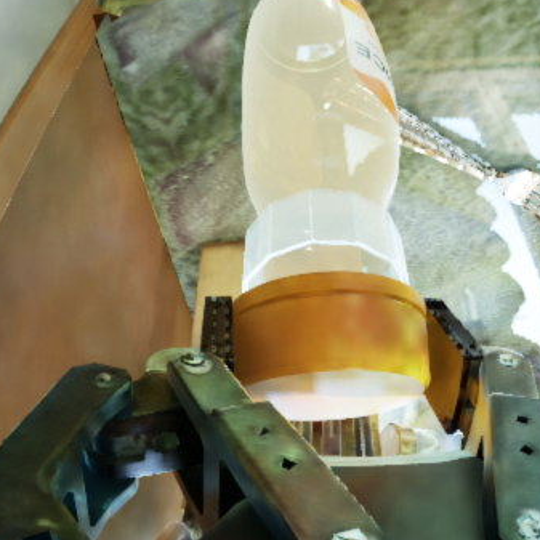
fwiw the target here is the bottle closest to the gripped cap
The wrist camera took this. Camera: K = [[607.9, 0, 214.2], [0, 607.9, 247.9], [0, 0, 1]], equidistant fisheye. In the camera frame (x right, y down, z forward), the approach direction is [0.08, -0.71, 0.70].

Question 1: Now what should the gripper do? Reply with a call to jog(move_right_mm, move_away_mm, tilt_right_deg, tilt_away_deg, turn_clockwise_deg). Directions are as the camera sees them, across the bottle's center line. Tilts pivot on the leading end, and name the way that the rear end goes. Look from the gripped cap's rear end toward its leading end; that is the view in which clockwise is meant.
jog(0.1, 2.5, 0, -16, 0)
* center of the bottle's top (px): [325, 300]
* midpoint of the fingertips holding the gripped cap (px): [320, 323]
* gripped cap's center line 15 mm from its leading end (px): [327, 367]
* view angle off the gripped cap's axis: 67°
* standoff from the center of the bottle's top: 7.1 mm
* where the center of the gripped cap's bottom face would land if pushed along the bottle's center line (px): [324, 294]
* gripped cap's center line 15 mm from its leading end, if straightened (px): [327, 360]
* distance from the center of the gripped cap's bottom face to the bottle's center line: 2.5 mm
